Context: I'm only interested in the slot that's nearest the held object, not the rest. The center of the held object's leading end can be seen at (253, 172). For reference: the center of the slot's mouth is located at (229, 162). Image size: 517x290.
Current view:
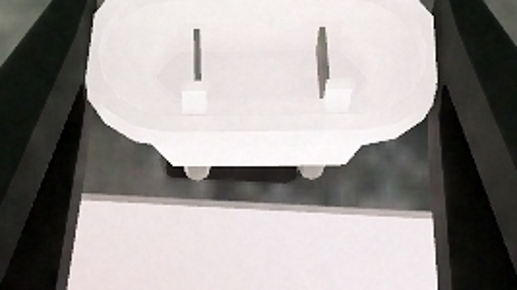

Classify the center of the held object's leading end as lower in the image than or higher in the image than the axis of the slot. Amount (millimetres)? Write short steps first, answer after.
Leading end at (253, 172), slot at (229, 162)
Gap along the axis ≈ 13.5 mm
Pushed straight in, it lands at (254, 178)
Its miss has a component of 16.2 px toward the bottom of the picture
Scale that way ≈ 6.11 px/mm
Offset = 16.2 / 6.11 = 2.7 mm
=> Lower, 2.7 mm

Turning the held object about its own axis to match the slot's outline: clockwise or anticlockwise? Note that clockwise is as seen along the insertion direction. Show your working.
Across its leading end, its midline runs from (186, 172) to (321, 171)
Matched to the slot, that would run from (186, 168) to (321, 175)
So it's rolled about 4° anticlockwise
=> Clockwise

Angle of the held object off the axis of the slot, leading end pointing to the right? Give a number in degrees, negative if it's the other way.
-2

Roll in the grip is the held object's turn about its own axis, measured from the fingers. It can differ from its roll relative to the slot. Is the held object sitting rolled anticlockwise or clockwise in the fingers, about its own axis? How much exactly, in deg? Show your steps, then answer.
Across its leading end, its midline runs from (186, 172) to (321, 171)
Square in the fingers, that would run from (186, 167) to (321, 176)
So it's rolled about 4° anticlockwise
=> Anticlockwise, 4 degrees

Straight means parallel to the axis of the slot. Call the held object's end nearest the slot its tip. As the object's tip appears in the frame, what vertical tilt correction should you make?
Tip tilted up

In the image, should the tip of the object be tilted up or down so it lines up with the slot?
up

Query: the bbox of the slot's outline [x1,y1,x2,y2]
[159, 142, 300, 183]

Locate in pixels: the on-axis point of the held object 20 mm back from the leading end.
(257, 114)

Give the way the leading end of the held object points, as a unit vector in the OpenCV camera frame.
[0.03, 0.58, 0.82]

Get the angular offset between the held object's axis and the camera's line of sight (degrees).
24 degrees

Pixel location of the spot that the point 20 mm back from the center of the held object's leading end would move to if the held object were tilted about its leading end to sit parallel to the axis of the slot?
(253, 160)

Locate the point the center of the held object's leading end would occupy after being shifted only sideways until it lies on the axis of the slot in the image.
(227, 154)
